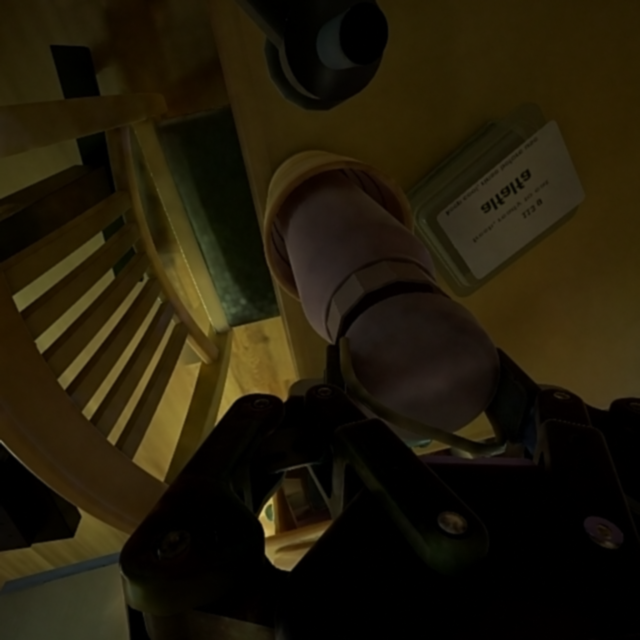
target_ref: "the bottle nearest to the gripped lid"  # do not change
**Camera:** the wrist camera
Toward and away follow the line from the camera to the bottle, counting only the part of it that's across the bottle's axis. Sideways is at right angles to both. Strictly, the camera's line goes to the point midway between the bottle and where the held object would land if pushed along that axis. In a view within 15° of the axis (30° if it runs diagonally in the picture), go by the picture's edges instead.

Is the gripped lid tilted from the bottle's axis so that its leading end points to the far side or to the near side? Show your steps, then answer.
Leading end at (411, 357)
30 mm back along its center line: (427, 405)
If it were straight, that would be at (443, 408)
The difference has a component of 9.1 px to the near side
At about 1.94 px/mm, that's 9.1 / 1.94 = 4.7 mm
Its back end leans asin(4.7 / 30) = 9° that way, so its leading end points to the far side
So: Far side

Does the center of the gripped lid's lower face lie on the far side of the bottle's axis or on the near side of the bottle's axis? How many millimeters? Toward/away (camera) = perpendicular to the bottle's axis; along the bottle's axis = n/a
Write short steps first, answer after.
Leading end at (411, 357), bottle at (396, 334)
Gap along the axis ≈ 8.1 mm
Pushed straight on, it lands at (404, 346)
Its miss has a component of 14.2 px to the far side
Scale that way ≈ 1.81 px/mm
Offset = 14.2 / 1.81 = 7.8 mm
So: Far side, 7.8 mm

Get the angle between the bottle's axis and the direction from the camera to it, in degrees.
39°

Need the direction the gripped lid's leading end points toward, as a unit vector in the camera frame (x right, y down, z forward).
[0.03, -0.46, 0.89]
